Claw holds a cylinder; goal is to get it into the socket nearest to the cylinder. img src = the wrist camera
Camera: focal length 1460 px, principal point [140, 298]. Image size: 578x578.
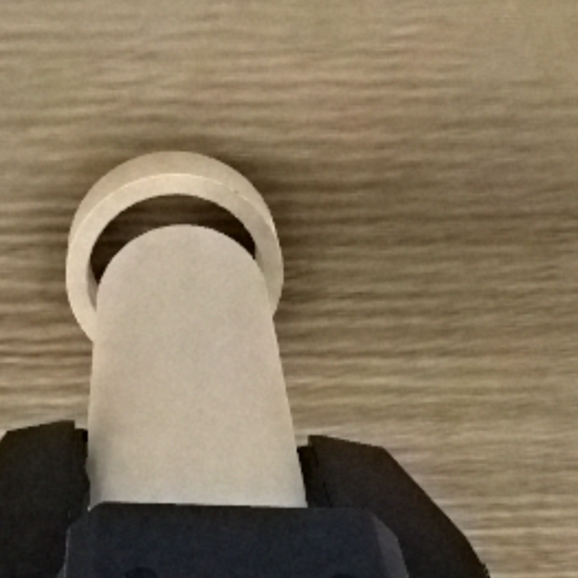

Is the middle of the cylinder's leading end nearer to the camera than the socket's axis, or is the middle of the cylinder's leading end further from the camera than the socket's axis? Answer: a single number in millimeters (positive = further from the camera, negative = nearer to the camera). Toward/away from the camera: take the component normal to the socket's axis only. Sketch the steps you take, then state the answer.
Leading end at [182, 304], socket at [174, 277]
Gap along the axis ≈ 25.5 mm
Pushed straight in, it lands at [177, 250]
Its miss has a component of 26.6 px nearer to the camera
Scale that way ≈ 4.99 px/mm
Offset = 26.6 / 4.99 = 5.3 mm
Answer: -5.3

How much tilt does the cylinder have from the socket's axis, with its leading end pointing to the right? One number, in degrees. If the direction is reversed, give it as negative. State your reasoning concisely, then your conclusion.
Leading end at [182, 304]
50 mm back along its center line: [190, 450]
If it were straight, that would be at [194, 445]
The difference has a component of 4.5 px to the left
At about 7.24 px/mm, that's 4.5 / 7.24 = 0.6 mm
Its rear end leans asin(0.6 / 50) = 1° that way, so its leading end points to the right
Answer: +1

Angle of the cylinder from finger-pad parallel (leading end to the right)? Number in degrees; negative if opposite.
0
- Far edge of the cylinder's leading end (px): [188, 380]
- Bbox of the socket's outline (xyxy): [87, 195, 261, 356]
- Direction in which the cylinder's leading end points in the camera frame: [0.00, -0.40, 0.92]
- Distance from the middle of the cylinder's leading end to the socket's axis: 5.4 mm
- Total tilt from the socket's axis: 1°
